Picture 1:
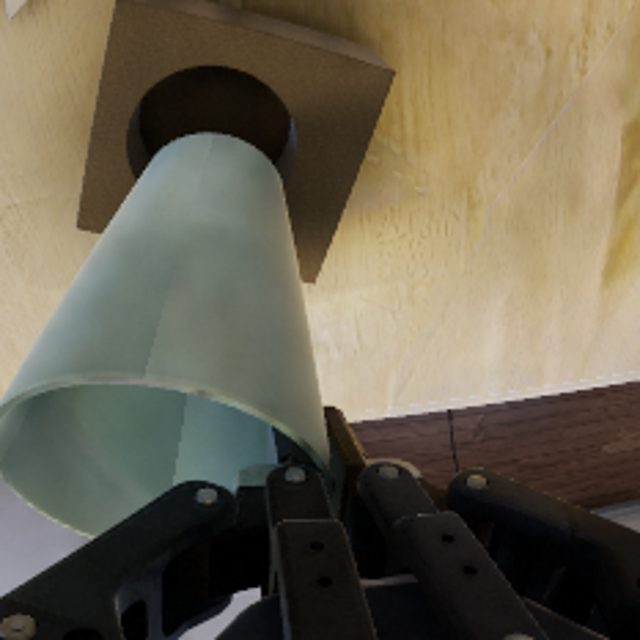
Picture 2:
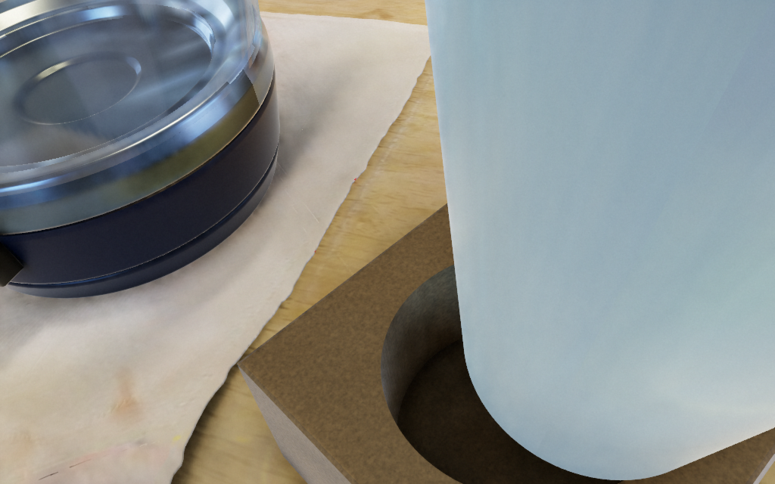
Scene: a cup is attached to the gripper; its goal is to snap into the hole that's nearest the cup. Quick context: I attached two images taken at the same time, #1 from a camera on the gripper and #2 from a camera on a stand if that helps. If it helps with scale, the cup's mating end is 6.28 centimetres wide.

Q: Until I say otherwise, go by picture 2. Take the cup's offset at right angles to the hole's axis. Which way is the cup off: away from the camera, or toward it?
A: toward
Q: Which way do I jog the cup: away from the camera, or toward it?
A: away
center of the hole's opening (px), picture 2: (525, 357)
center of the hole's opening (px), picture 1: (211, 148)
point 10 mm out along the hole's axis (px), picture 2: (526, 331)
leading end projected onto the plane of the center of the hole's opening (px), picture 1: (214, 181)
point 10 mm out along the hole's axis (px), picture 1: (210, 157)
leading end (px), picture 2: (593, 348)
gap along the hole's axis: 11.8 mm
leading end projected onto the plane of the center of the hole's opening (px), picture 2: (588, 379)
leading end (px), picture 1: (213, 193)
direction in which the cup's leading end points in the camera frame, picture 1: [0.13, -0.73, 0.67]
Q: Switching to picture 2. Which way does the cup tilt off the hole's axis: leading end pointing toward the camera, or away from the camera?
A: away
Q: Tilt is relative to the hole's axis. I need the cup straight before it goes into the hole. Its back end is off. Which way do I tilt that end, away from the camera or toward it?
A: Away from the camera.
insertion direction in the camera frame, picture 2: [0.12, 0.69, 0.71]
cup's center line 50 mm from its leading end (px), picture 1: (196, 279)
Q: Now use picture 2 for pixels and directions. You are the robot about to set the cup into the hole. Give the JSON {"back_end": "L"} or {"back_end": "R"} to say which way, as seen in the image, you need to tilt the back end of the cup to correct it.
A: {"back_end": "L"}
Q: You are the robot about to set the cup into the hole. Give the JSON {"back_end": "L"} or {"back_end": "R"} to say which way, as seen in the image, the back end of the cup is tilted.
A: {"back_end": "R"}
